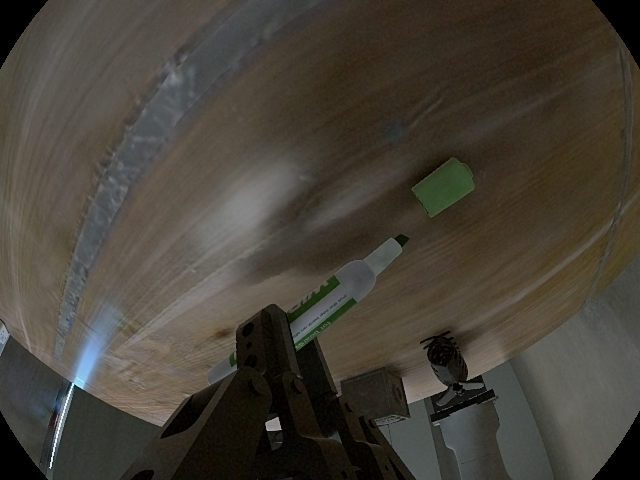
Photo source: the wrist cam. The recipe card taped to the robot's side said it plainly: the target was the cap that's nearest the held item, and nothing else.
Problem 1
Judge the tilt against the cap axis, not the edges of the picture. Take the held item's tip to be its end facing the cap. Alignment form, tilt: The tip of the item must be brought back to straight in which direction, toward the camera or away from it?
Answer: The tip must be brought back 20° toward the camera.
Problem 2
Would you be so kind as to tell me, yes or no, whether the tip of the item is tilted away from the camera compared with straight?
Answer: Yes
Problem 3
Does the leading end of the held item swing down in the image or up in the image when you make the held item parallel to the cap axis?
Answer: down
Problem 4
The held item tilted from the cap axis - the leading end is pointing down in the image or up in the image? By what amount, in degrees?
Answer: up, 7°
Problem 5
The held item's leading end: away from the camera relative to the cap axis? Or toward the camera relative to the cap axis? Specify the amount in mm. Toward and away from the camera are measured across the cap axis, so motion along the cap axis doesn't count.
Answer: Unclear from this view: probably between 13 mm toward and 16 mm away. I'd look again from closer, or from another side.
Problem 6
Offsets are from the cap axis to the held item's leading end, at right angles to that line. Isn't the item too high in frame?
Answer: No
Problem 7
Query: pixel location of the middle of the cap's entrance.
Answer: (421, 203)
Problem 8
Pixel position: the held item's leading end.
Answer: (408, 235)
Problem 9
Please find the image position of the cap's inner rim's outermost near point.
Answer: (421, 202)
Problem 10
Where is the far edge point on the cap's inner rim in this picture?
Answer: (421, 203)
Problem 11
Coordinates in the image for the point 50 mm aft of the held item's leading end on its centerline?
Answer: (322, 309)
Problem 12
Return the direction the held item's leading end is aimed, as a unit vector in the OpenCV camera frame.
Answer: [0.77, -0.64, 0.00]
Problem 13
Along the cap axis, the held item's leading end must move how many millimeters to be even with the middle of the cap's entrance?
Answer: 13 mm
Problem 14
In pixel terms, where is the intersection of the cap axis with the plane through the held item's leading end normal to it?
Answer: (397, 219)
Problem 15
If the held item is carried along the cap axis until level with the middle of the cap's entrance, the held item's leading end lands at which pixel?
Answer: (432, 219)
